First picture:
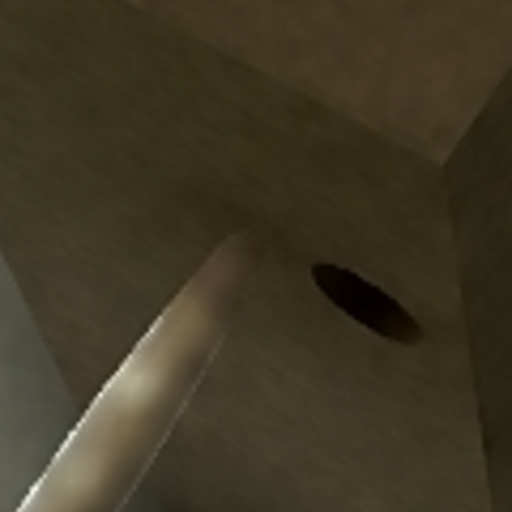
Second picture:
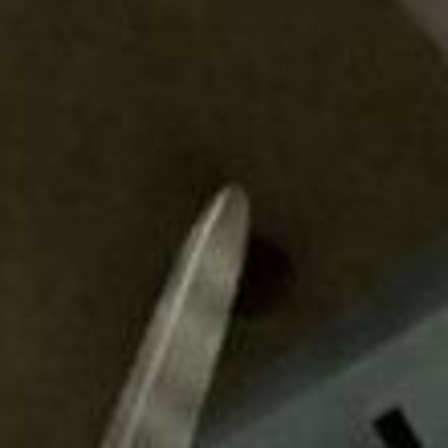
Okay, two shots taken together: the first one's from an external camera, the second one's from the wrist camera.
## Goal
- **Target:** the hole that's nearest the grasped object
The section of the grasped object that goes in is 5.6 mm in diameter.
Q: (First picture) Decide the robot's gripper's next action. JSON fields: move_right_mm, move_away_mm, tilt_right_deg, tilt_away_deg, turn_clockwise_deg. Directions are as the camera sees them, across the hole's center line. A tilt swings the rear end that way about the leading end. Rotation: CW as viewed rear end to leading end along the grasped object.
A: {"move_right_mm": 8.5, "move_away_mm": 1.9, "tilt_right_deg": -1, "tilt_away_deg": 1, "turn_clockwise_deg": 0}
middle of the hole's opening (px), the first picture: [366, 304]
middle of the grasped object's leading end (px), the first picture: [252, 238]
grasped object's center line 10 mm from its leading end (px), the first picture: [168, 363]
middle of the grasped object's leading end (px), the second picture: [233, 196]
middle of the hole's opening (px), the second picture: [250, 278]
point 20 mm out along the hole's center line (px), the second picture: [220, 358]
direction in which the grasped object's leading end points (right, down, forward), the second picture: [0.17, -0.35, 0.92]
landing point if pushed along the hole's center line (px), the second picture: [235, 192]
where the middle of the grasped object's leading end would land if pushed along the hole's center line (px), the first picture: [263, 222]
